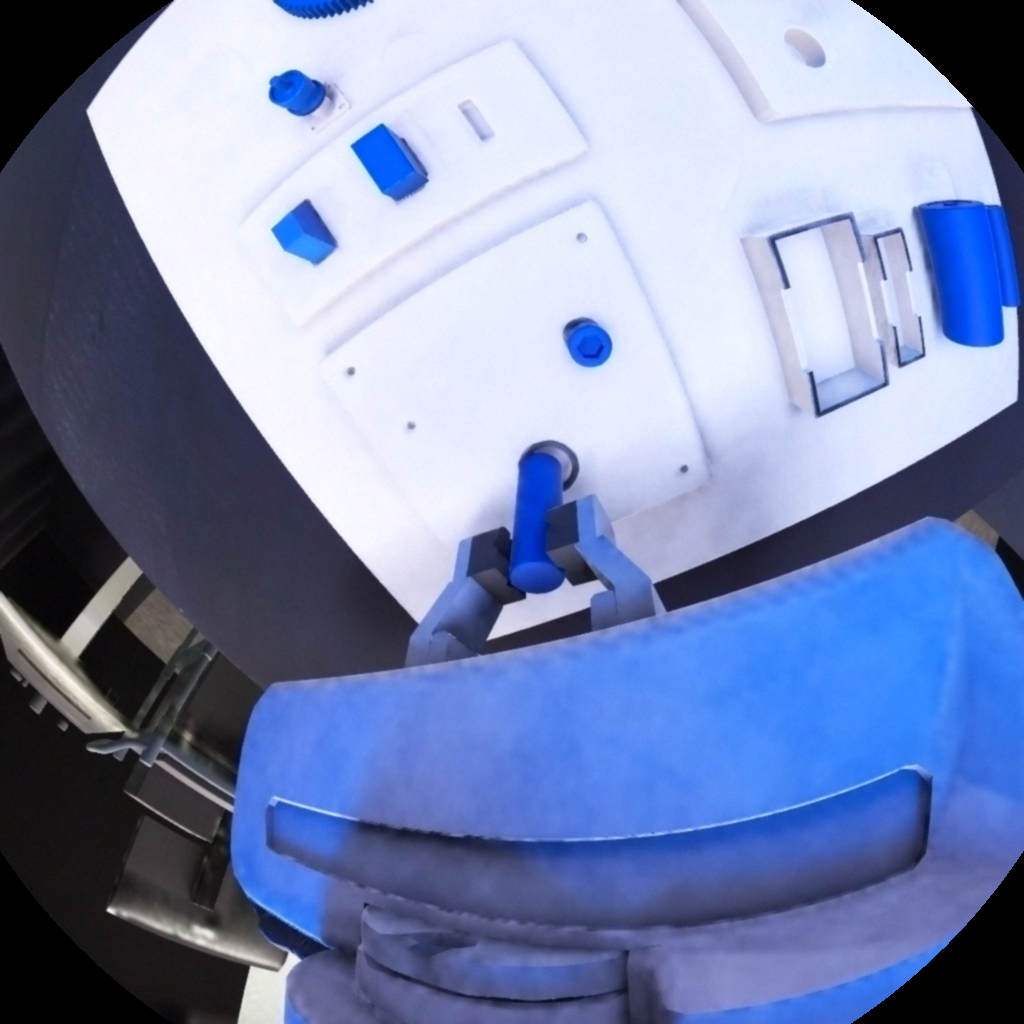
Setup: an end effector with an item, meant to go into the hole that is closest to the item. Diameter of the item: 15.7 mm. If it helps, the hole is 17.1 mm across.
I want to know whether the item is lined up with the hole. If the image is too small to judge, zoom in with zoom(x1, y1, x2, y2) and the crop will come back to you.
zoom(470, 440, 640, 610)
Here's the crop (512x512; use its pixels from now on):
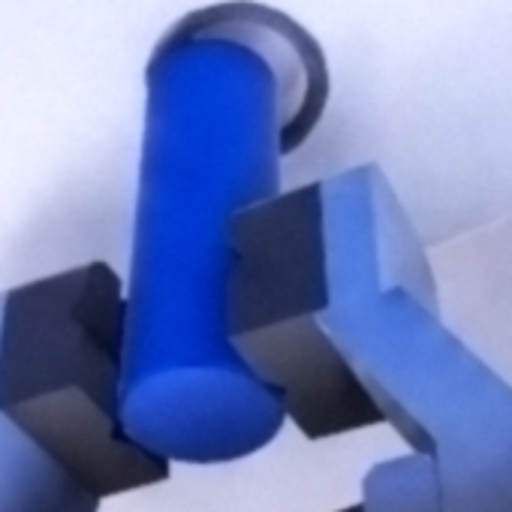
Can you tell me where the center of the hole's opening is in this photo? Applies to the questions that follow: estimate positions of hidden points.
(236, 85)
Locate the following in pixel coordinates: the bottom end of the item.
(212, 89)
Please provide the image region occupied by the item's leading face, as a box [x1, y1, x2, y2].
[147, 36, 277, 139]
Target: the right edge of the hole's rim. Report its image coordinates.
(307, 84)
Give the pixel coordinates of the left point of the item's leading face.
(147, 89)
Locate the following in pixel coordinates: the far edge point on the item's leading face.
(213, 139)
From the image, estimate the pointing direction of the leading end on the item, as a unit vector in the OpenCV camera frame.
[0.07, -0.69, 0.72]
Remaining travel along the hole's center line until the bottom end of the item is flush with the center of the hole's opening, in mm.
1.9 mm
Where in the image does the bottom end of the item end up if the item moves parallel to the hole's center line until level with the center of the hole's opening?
(212, 82)
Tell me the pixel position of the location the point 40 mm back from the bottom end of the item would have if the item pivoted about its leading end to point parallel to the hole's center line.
(209, 282)
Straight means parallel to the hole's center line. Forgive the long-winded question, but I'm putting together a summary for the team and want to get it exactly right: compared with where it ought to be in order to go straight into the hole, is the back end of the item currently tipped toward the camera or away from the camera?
Away
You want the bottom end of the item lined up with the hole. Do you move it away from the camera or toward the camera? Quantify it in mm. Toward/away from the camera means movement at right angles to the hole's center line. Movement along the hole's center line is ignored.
away, 0.4 mm
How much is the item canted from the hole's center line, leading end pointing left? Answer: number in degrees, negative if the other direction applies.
-0.9
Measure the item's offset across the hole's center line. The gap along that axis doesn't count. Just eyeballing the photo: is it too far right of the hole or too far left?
It's too far left.
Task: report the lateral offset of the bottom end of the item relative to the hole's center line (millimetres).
3.0 mm
